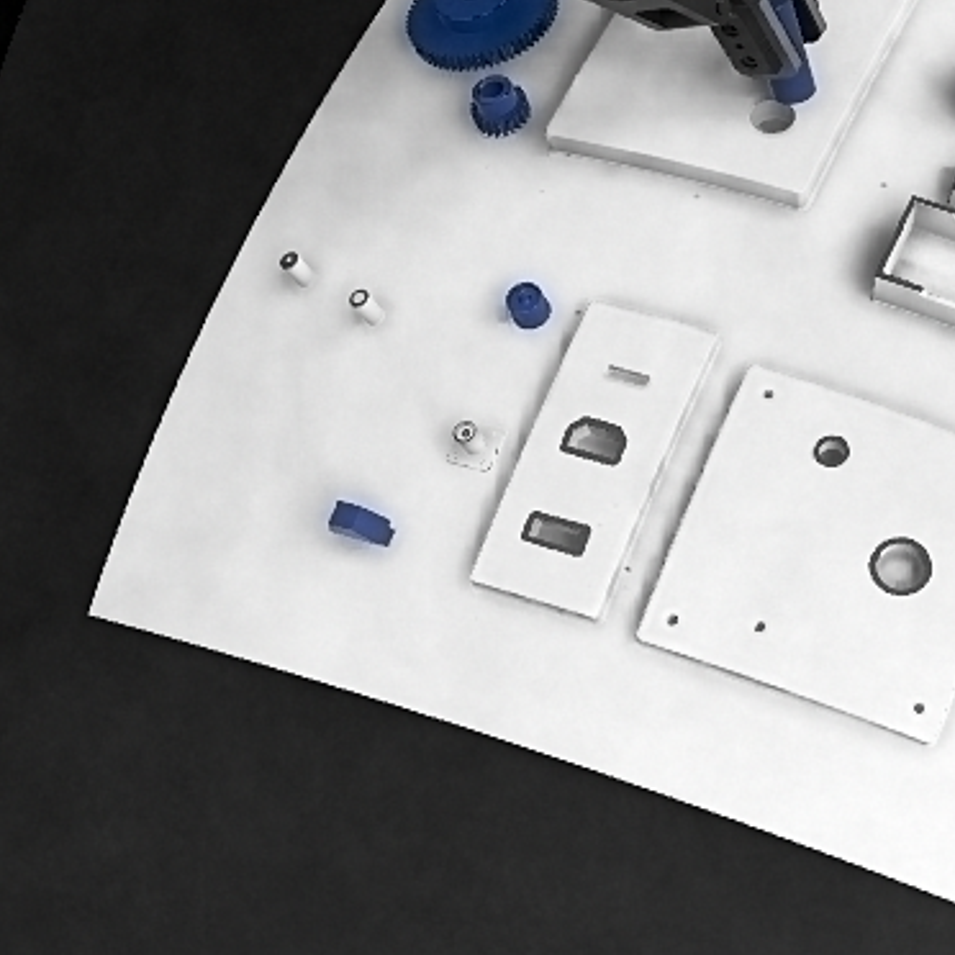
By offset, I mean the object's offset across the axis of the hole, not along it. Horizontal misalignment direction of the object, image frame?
right
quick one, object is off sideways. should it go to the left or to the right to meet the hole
to the left
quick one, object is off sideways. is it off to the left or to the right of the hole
to the right
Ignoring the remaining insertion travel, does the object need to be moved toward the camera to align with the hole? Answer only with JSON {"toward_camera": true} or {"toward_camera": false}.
{"toward_camera": true}
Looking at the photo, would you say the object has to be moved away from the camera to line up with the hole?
No
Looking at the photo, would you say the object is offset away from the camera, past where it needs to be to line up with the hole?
Yes
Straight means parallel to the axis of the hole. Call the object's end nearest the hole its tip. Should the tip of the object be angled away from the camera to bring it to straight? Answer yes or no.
yes
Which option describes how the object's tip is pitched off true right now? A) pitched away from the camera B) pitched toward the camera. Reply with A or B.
B
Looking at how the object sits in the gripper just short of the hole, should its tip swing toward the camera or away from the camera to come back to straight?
Its tip should swing 13° away from the camera.
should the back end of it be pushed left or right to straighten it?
right
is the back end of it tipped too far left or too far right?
left
